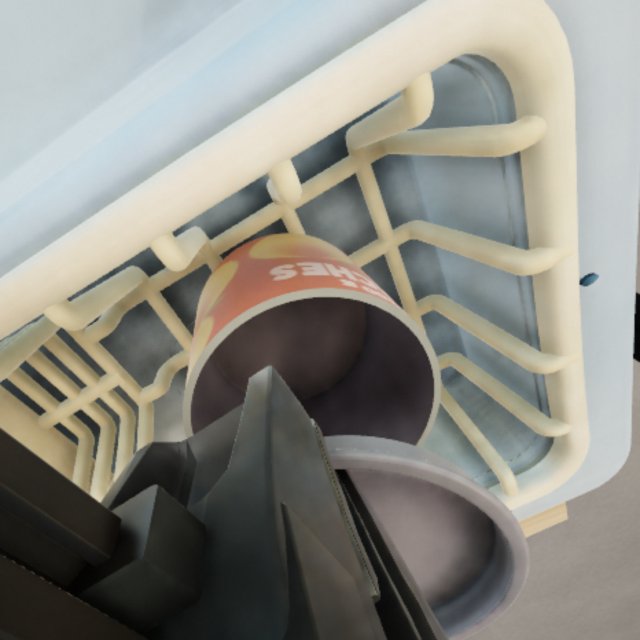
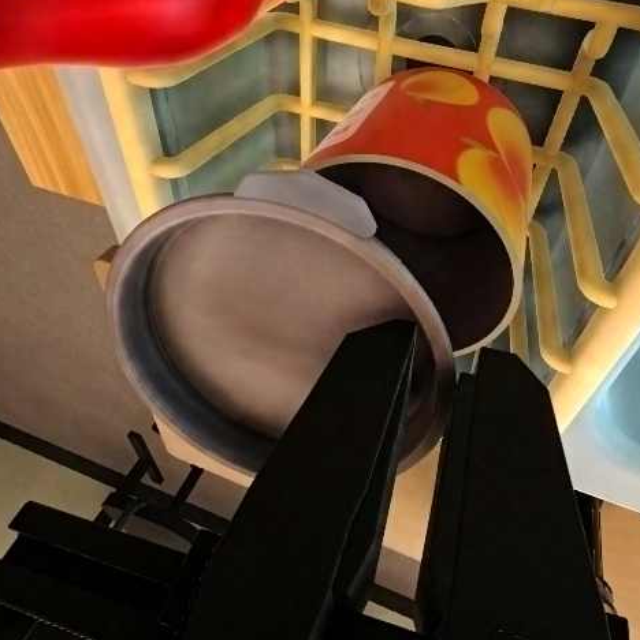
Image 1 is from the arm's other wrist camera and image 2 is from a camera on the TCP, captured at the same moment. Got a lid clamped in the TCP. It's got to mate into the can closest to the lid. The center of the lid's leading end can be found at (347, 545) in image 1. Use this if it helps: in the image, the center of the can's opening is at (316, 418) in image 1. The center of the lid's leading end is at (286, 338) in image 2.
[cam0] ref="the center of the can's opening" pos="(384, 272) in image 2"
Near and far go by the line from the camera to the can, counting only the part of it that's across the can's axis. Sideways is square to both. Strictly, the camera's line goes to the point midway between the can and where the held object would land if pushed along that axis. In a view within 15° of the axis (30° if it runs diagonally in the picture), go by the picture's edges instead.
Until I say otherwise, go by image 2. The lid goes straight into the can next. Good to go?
No. Tilt the lid's tail end 14 degrees away from the camera, pivoting on its leading end. Shift the lid 0.0120 m right and 0.0013 m away from the camera. Then guide it straight in.
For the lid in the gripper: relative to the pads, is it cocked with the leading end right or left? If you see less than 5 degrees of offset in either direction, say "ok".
ok
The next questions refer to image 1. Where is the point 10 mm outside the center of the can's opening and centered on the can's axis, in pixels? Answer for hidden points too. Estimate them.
(325, 443)
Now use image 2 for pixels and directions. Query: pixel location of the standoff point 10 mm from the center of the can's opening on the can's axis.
(371, 301)
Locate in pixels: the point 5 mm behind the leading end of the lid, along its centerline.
(276, 355)
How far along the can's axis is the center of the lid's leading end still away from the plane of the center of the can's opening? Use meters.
0.0295 m
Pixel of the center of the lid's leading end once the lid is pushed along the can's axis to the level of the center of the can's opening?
(341, 246)
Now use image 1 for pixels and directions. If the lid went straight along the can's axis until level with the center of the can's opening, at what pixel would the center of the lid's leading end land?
(320, 455)
